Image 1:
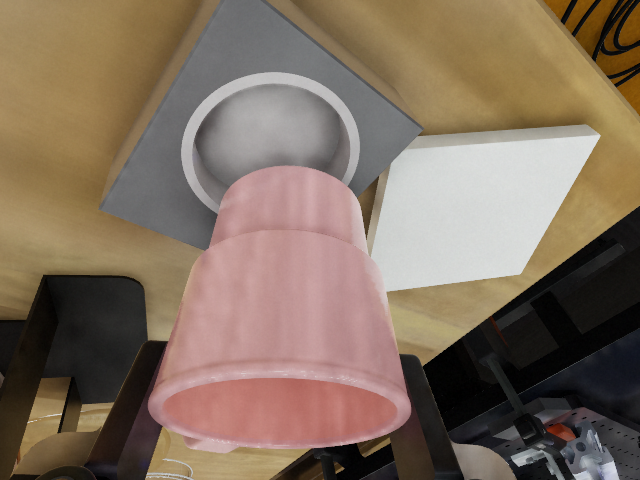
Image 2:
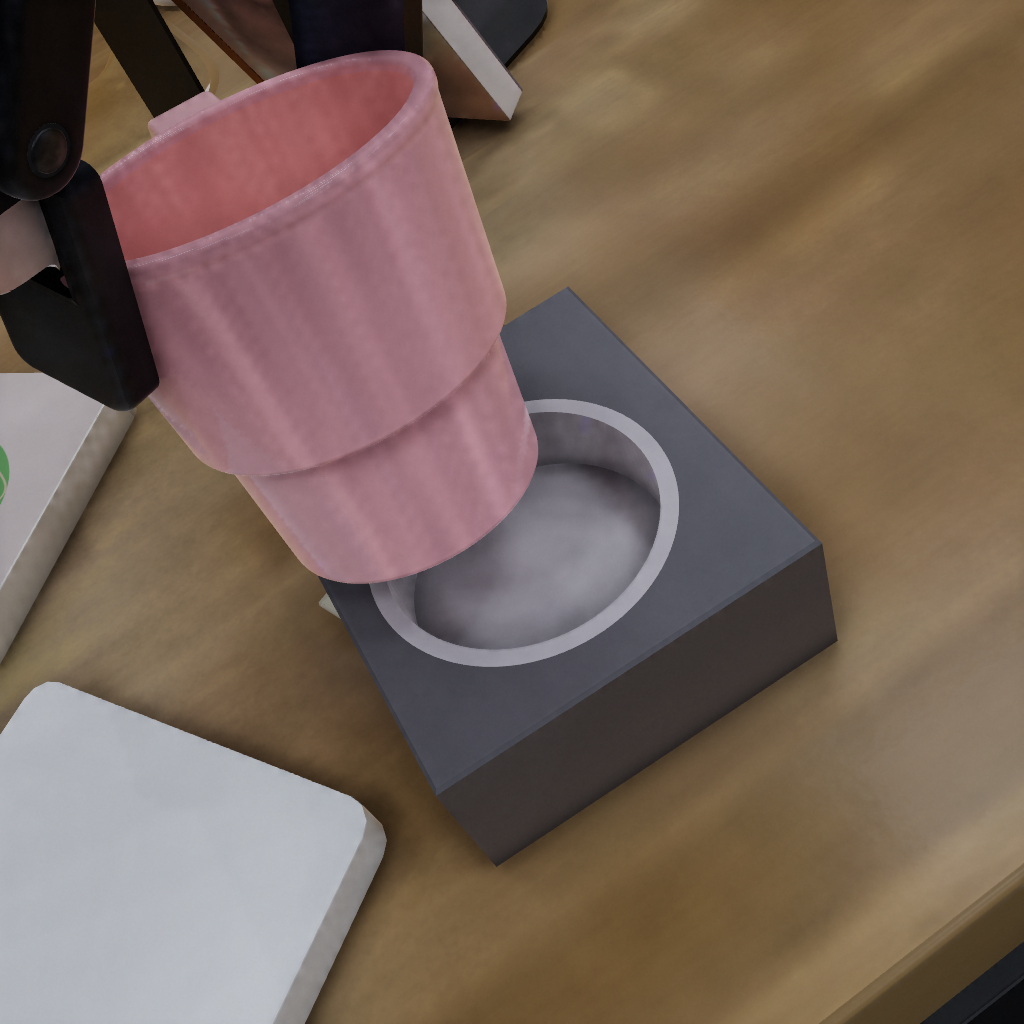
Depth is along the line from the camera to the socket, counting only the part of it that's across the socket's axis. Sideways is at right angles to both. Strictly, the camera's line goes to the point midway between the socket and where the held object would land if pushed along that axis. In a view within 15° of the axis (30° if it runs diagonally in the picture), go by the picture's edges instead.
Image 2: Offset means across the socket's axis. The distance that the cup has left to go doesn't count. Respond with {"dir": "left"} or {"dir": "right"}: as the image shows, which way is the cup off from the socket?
{"dir": "left"}
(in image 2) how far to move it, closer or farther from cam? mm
closer, 9 mm
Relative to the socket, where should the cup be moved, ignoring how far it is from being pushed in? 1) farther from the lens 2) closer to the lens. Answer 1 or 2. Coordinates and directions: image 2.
2
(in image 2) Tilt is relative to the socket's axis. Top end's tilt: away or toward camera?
away
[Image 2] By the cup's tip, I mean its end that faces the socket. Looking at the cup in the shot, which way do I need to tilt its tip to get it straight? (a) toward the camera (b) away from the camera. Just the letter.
b
